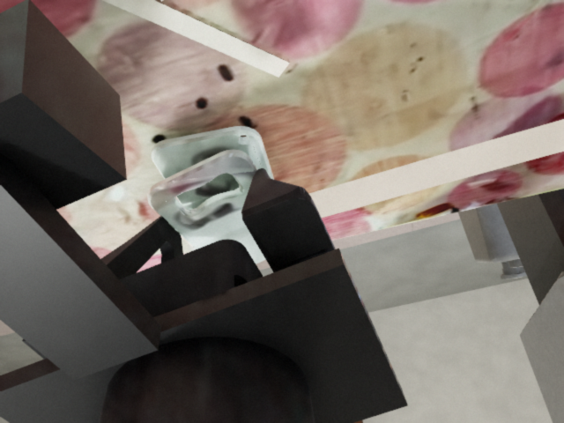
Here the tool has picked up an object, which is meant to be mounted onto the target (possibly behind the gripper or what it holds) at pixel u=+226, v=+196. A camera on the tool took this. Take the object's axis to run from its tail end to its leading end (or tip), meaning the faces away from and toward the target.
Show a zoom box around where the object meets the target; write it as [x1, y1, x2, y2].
[120, 100, 350, 330]
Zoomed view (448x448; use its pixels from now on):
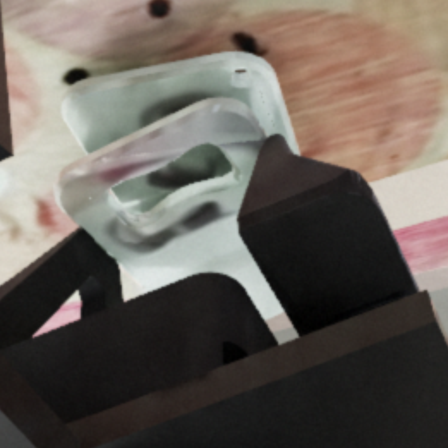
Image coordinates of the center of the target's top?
(208, 188)
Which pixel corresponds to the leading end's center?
(216, 228)
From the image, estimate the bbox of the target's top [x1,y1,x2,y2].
[43, 59, 330, 280]
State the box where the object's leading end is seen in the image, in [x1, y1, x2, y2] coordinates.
[35, 80, 354, 336]
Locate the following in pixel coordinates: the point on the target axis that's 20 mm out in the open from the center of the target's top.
(210, 256)
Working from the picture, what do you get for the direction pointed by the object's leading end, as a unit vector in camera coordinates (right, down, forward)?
[-0.26, -0.74, 0.62]
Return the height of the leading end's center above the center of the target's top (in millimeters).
8 mm
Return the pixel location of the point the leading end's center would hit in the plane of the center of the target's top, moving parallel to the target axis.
(215, 201)
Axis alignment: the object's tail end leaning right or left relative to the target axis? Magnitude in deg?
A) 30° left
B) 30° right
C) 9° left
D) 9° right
D
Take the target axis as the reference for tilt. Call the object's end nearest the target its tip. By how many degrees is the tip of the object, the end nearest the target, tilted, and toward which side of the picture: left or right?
9° to the left
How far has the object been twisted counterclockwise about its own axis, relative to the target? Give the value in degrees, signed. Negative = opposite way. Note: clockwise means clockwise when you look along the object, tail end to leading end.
9
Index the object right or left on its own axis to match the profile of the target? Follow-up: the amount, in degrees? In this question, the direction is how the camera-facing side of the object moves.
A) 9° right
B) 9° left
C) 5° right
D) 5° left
A
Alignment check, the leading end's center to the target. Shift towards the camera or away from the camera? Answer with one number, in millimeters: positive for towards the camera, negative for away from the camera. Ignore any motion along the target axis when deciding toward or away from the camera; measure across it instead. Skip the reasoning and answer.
6
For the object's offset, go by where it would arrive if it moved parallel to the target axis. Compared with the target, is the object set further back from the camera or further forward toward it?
Further back
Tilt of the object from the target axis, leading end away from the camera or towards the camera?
Away
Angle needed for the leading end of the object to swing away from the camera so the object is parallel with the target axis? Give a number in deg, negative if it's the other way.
-8
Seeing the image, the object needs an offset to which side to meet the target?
The left
